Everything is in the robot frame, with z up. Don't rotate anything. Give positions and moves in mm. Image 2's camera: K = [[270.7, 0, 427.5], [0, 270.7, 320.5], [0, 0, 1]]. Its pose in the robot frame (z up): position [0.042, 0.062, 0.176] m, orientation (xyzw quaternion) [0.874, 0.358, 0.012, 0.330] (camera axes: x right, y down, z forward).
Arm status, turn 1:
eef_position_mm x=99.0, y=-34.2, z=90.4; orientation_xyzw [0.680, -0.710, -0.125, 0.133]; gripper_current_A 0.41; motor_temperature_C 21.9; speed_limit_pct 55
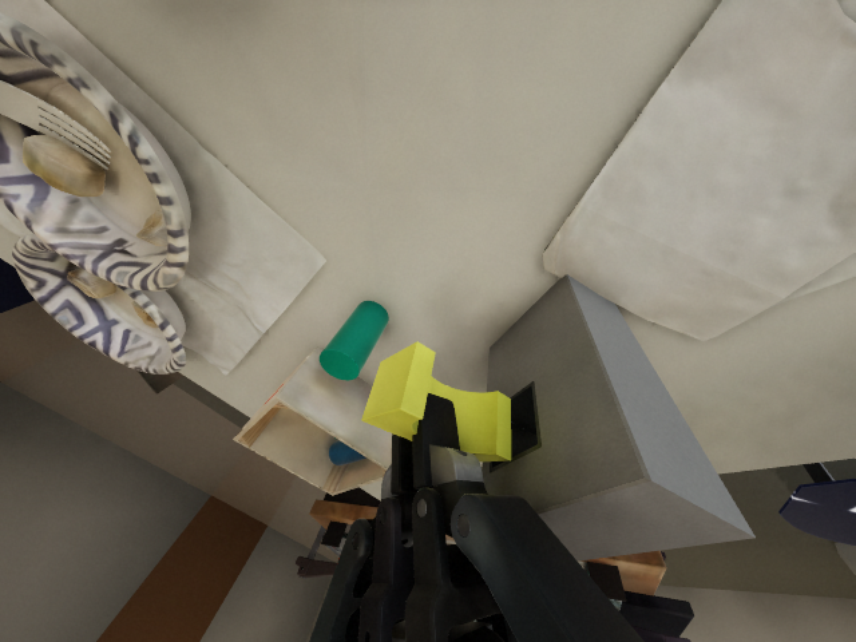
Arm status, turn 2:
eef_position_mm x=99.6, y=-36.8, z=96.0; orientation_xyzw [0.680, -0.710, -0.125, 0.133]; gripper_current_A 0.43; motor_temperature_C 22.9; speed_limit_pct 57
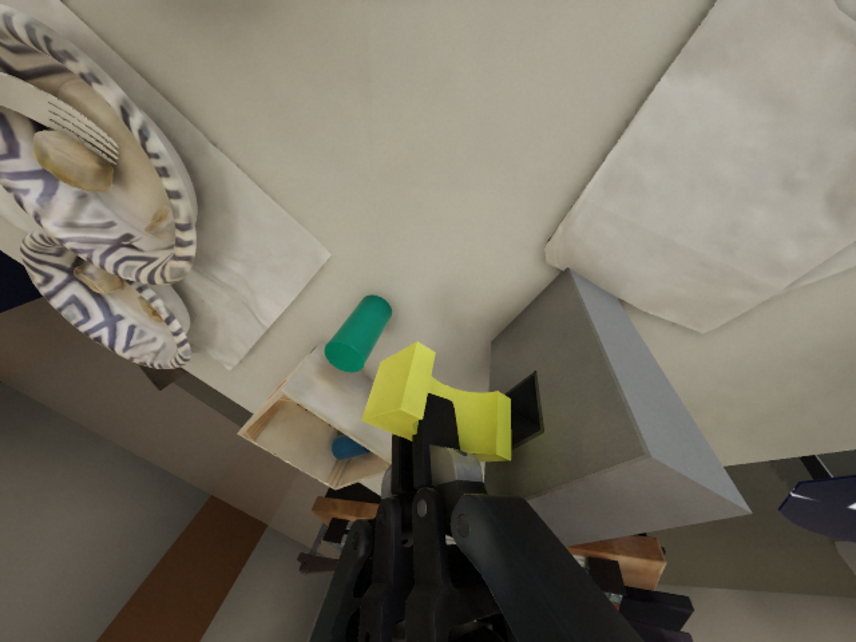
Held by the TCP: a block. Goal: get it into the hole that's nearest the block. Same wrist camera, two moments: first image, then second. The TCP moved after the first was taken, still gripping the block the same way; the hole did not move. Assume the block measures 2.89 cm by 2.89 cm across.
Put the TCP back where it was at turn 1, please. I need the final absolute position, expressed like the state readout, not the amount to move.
x=99.0, y=-34.2, z=90.4
